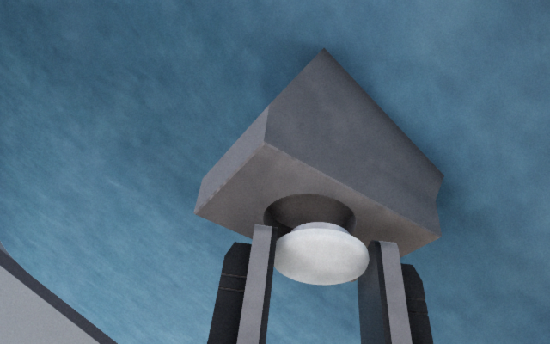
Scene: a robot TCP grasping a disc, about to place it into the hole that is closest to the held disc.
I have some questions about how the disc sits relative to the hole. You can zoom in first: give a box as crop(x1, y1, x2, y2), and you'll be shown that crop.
crop(200, 94, 450, 344)
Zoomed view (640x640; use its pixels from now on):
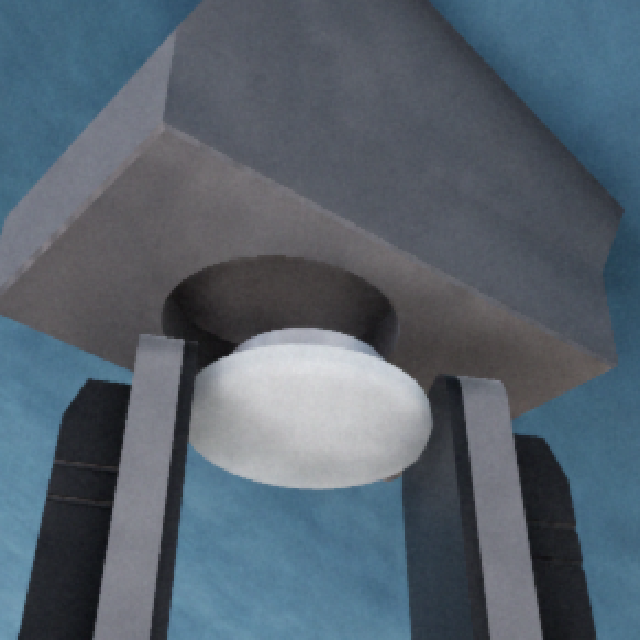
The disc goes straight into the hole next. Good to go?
No. Shift the disc 4 mm left and 5 mm to the far side. Then slide it straight in.
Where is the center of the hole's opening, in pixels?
[279, 329]
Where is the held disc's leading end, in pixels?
[306, 372]
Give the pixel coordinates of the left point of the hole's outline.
[161, 323]
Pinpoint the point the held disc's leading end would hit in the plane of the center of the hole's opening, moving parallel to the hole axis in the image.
[309, 306]
